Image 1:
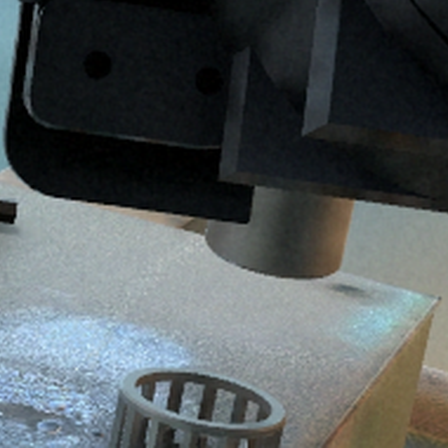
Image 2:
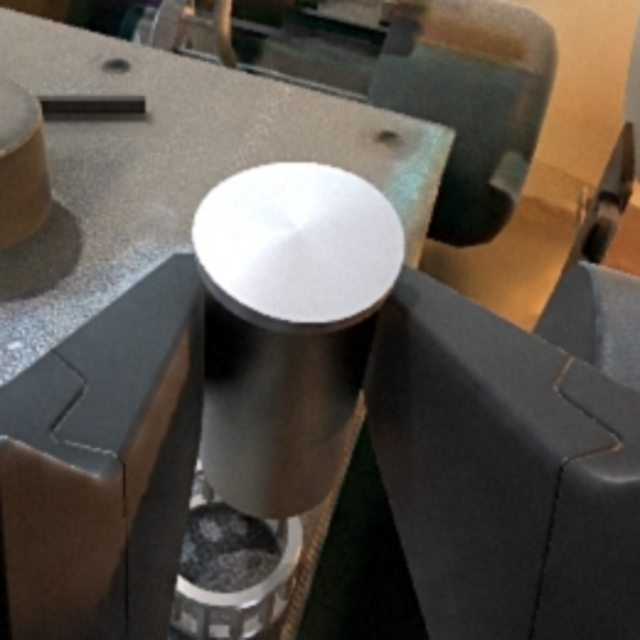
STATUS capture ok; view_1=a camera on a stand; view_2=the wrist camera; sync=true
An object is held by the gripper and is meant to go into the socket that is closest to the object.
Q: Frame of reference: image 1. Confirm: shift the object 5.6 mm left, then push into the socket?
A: Not yet. Tilt the object's back end 3 deg away from the camera, pivoting on its lower end. Then make that move, and slide it straight in.
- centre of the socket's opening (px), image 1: (203, 397)
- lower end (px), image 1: (272, 254)
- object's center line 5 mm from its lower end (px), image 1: (278, 222)
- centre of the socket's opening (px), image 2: (223, 525)
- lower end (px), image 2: (270, 450)
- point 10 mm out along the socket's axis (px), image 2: (226, 493)
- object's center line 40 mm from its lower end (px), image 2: (293, 267)
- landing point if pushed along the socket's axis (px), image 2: (259, 530)
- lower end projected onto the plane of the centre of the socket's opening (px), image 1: (241, 404)
